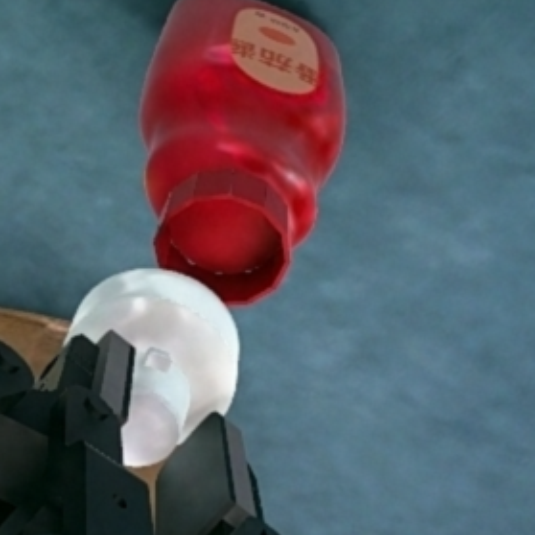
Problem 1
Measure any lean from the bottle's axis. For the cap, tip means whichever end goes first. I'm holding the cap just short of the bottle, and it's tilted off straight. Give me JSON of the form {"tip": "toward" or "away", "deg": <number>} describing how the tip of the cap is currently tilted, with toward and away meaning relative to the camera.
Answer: {"tip": "away", "deg": 7.3}
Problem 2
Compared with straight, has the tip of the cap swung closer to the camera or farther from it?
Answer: farther
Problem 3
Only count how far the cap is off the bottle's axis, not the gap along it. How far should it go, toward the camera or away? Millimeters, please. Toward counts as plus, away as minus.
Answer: +15 mm
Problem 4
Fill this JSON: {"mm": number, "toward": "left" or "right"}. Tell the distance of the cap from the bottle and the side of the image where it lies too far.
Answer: {"mm": 13, "toward": "left"}
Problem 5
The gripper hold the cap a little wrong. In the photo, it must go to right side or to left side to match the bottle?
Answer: Right side
